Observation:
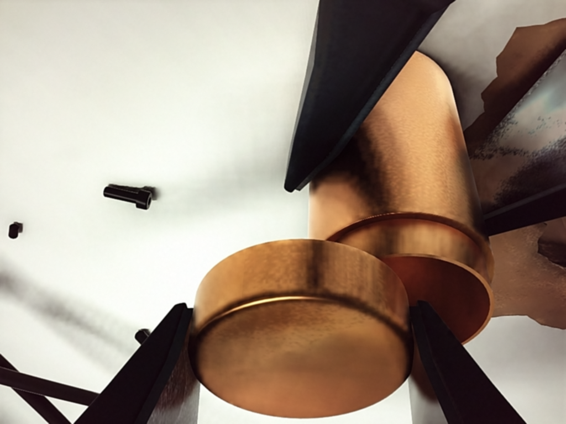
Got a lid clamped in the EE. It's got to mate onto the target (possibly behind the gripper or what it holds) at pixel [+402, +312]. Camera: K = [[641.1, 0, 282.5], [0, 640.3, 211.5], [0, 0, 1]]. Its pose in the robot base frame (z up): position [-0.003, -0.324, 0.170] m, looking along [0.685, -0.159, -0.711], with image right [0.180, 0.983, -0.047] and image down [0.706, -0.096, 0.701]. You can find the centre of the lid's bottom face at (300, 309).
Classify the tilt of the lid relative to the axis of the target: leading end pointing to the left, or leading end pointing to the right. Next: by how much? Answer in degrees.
left, 1.5°

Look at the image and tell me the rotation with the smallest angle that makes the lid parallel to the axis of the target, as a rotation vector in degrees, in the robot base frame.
[1, 0, 0]

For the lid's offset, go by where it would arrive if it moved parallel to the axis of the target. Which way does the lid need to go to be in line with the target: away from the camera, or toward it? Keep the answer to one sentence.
It needs to go away from the camera.

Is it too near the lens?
Yes

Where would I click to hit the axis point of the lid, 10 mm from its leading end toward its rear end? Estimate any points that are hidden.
(300, 365)

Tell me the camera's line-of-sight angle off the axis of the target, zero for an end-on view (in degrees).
53.6°

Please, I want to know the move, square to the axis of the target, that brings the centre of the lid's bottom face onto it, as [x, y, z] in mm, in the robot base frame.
[10.8, 15.8, 0.0]

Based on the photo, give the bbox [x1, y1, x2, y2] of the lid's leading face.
[194, 237, 407, 366]

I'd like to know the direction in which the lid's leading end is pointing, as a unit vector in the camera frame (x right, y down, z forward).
[0.02, -0.70, 0.71]

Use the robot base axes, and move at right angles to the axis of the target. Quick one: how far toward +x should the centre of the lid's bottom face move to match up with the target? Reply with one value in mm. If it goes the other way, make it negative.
10.8

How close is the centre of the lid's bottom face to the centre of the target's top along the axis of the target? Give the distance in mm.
6.1 mm

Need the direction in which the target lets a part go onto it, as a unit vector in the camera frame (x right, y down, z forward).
[0.05, -0.70, 0.71]

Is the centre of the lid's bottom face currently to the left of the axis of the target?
yes

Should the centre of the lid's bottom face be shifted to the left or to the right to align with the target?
right

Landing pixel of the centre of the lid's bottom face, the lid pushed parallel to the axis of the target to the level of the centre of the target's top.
(301, 279)
